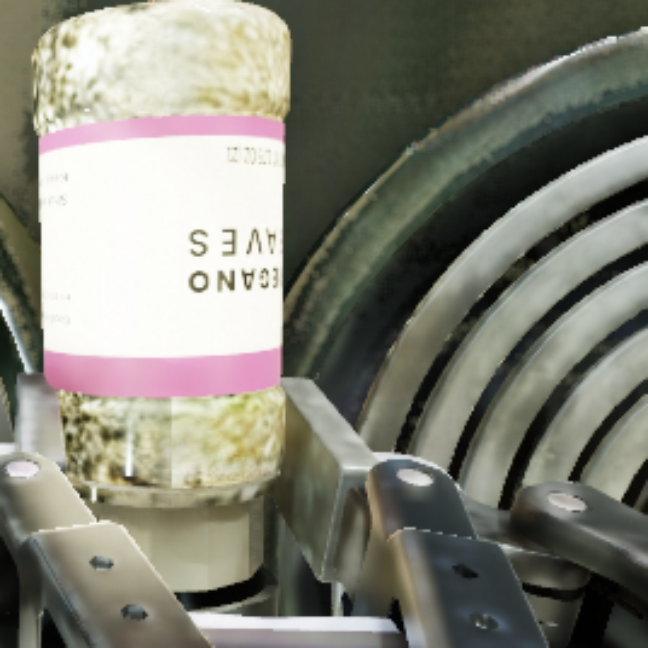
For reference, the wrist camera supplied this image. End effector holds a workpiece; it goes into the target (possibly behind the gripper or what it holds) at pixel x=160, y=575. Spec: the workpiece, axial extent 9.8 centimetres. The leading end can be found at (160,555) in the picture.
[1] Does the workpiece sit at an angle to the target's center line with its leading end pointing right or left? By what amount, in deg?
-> 1° left
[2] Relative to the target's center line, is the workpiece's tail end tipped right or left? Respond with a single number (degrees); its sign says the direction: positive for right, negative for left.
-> 1
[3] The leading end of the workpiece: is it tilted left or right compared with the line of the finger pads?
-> right
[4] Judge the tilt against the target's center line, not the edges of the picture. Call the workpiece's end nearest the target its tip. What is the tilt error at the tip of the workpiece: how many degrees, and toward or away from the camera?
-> 3° away from the camera
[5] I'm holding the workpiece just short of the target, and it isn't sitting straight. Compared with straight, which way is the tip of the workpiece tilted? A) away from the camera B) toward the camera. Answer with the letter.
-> A
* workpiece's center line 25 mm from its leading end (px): (160,429)
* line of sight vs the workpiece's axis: 71°
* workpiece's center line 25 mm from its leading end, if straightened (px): (157,428)
